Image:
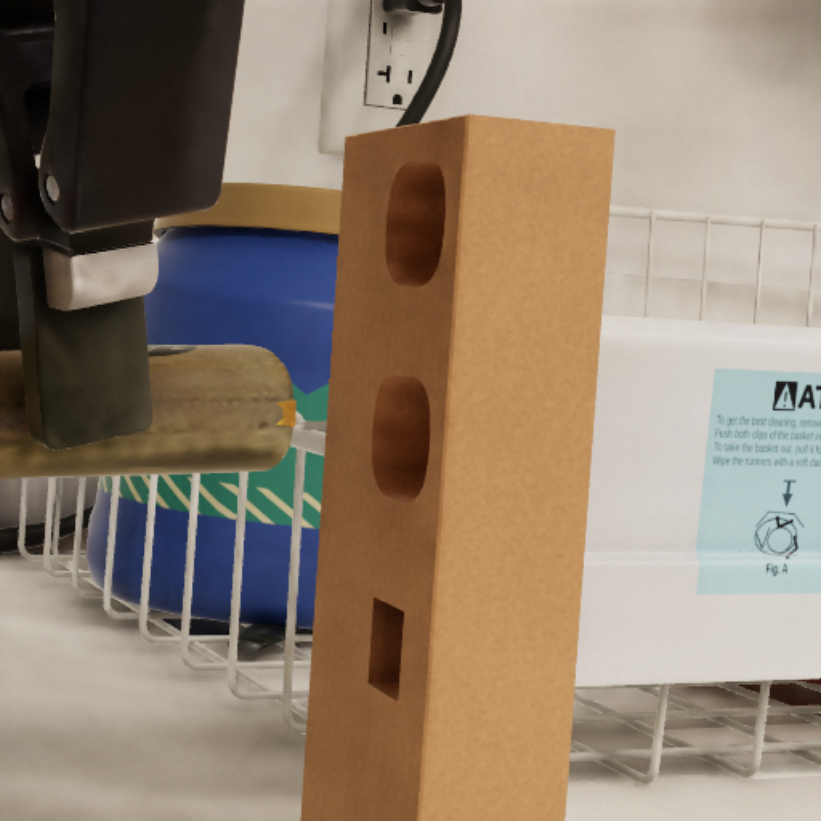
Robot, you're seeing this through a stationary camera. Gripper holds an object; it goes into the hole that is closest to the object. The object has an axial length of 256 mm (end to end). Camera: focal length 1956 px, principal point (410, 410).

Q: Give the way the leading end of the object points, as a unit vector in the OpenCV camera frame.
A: [0.81, -0.03, 0.59]
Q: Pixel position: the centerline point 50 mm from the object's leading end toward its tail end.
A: (28, 413)
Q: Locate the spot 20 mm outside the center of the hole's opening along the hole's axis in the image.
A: (310, 433)
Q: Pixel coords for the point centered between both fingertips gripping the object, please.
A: (38, 412)
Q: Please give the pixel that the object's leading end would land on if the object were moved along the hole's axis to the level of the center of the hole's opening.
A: (405, 414)
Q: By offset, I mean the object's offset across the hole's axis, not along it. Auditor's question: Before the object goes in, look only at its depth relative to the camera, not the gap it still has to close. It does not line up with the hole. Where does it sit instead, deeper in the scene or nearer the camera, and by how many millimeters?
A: Nearer the camera, 2.5 mm
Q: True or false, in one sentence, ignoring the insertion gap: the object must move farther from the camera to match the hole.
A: True, it must move farther from the camera.
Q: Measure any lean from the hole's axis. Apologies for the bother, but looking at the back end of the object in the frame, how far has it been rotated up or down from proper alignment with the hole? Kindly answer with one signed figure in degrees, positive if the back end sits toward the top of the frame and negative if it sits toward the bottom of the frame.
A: -4°
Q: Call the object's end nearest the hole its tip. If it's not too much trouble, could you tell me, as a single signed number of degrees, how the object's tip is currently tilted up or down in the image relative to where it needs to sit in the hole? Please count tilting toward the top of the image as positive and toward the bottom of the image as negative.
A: +4°
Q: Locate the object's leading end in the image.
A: (253, 407)
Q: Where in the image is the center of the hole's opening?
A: (399, 437)
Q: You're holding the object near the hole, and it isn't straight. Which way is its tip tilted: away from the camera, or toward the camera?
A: away
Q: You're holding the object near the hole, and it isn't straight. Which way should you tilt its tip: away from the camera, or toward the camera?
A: toward
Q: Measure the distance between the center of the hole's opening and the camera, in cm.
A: 41.8 cm
